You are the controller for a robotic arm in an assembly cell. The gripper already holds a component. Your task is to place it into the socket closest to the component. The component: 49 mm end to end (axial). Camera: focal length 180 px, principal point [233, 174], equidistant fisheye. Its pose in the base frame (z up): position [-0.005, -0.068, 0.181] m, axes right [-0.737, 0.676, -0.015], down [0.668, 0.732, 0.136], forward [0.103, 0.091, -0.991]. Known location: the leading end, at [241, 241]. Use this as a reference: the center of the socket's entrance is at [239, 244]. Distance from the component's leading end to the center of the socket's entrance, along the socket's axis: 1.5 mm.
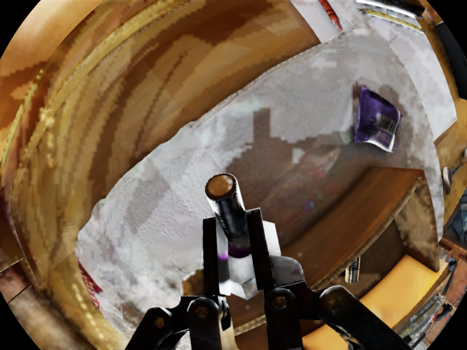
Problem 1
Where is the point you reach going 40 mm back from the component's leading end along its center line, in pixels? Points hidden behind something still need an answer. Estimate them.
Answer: [228, 200]

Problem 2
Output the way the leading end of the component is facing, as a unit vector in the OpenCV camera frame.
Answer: [0.17, 0.72, 0.68]

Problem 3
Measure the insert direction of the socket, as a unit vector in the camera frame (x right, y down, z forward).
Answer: [0.17, 0.82, 0.55]

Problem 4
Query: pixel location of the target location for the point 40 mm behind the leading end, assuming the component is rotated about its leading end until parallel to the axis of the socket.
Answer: [229, 189]

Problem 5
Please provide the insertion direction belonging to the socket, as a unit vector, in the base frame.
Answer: [0.48, 0.76, -0.43]

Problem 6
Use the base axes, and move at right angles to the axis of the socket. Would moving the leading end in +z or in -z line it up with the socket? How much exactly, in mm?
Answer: +z, 0.8 mm

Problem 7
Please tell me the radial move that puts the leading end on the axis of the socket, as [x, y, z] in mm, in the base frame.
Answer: [1.4, -0.4, 0.8]

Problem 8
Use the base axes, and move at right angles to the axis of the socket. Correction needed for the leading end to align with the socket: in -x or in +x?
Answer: +x

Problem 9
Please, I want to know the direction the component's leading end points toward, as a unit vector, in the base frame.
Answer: [0.42, 0.70, -0.58]

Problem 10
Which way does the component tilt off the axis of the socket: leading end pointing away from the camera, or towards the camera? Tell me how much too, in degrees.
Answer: Away, 9 deg

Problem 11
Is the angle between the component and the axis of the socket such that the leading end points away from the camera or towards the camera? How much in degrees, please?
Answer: Away, 9 deg
